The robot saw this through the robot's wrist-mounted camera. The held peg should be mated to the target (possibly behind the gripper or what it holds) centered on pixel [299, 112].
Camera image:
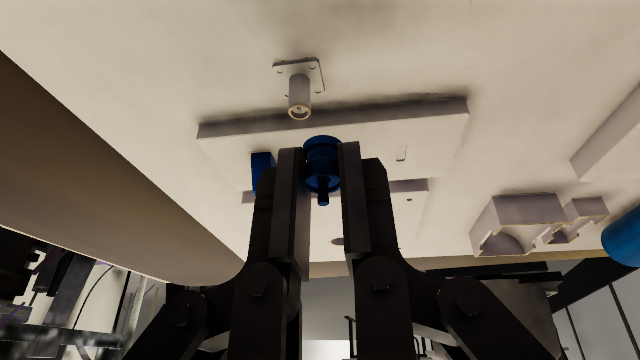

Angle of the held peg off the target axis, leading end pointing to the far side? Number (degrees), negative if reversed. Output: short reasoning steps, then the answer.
Leading end at (323, 146)
20 mm back along its center line: (323, 198)
If it were straight, that would be at (323, 198)
The difference has a component of 0.3 px to the near side
At about 1.43 px/mm, that's 0.3 / 1.43 = 0.2 mm
Its rear end leans asin(0.2 / 20) = 1° that way, so its leading end points to the far side
=> 1
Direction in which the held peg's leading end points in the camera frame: [0.00, -0.87, 0.50]
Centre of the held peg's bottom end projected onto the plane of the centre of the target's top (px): (322, 115)
